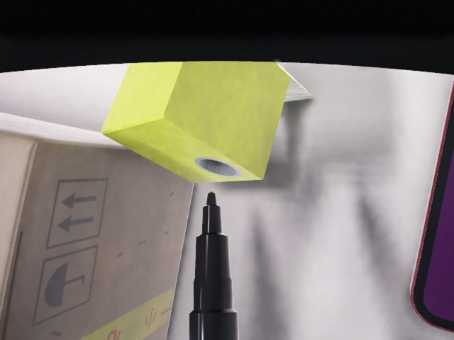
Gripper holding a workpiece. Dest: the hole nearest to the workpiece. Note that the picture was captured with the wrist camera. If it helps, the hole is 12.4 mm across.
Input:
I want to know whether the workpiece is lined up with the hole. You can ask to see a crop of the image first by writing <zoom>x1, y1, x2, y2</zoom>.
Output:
<zoom>100, 120, 280, 300</zoom>
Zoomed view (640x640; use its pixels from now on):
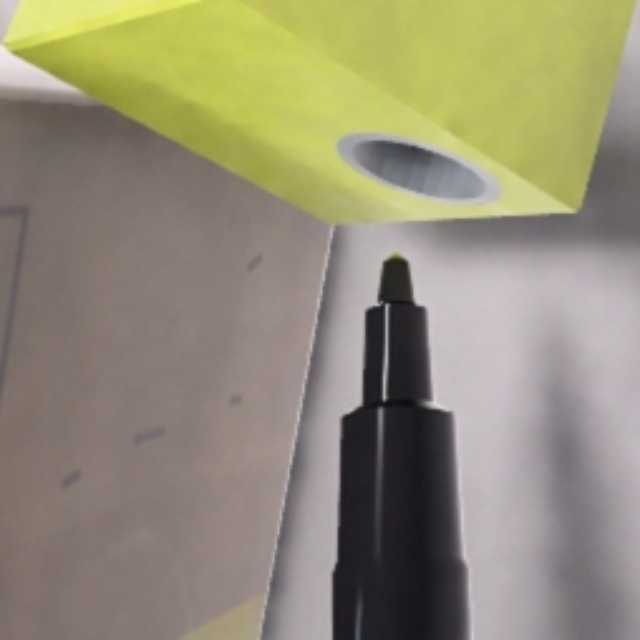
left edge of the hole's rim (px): (351, 150)
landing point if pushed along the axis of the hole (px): (416, 184)
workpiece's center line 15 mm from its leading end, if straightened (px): (346, 410)
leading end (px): (395, 252)
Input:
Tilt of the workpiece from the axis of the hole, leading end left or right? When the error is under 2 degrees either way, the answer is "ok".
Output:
left
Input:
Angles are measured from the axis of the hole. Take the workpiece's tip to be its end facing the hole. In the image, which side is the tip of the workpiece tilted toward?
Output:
Left
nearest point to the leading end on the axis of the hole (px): (397, 239)
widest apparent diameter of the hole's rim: 140 px
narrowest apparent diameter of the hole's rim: 44 px
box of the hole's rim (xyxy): [351, 140, 485, 199]
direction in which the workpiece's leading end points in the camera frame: [-0.03, -0.94, 0.33]
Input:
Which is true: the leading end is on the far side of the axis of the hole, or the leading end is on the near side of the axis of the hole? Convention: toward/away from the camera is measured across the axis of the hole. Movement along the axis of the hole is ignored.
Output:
far side
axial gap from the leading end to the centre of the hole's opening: 6.7 mm
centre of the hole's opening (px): (418, 171)
